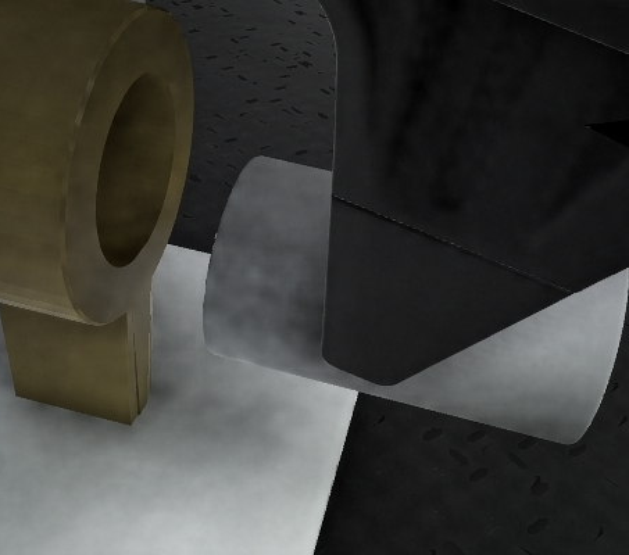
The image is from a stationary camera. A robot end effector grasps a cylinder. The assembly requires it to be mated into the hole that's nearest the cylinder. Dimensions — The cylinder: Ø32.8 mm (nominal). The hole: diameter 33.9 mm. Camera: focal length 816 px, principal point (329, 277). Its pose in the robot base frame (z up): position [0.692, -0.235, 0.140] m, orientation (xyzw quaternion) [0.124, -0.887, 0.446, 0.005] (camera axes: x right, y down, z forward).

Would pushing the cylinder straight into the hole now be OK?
Not yet. Move the cylinder 10.1 mm up in the image and 6.2 mm away from the camera. Then guide it straight in.
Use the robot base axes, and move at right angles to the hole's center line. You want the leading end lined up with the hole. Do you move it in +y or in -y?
-y
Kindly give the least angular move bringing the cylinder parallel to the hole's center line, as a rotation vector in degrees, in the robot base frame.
[0, 0, 1]
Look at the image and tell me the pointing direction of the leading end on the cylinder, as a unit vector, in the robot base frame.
[1.00, -0.01, 0.00]
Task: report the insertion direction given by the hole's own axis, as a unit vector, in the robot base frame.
[1.00, 0.00, 0.00]
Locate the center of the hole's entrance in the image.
(139, 171)
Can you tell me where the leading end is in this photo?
(234, 254)
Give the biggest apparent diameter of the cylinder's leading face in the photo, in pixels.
204 px
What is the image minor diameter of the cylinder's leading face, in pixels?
48 px
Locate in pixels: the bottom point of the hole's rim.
(118, 267)
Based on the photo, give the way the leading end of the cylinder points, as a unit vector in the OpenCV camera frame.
[-0.97, -0.23, 0.11]
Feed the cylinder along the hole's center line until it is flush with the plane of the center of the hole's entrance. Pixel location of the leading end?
(113, 226)
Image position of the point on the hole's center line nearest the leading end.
(255, 197)
